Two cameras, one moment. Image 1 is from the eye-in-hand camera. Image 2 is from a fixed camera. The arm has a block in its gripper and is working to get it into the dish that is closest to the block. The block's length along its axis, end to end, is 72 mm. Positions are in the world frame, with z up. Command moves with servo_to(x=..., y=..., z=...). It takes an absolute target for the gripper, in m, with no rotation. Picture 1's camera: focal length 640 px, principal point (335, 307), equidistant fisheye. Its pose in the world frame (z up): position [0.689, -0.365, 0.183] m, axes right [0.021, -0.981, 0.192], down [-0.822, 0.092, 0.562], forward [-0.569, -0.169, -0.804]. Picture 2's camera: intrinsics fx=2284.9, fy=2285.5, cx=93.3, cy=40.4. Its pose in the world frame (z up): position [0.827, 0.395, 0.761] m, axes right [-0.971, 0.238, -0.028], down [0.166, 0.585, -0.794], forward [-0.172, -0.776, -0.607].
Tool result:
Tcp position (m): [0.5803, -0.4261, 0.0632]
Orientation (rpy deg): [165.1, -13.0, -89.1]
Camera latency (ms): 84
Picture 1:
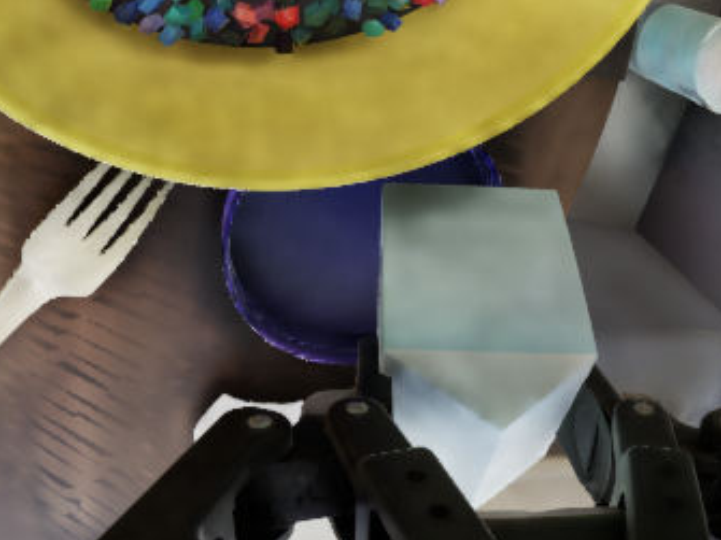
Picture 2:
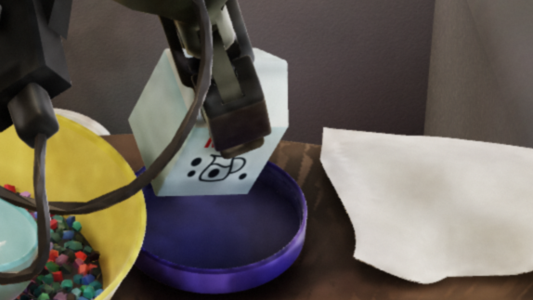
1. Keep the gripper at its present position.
servo_to(x=0.5803, y=-0.4261, z=0.0632)
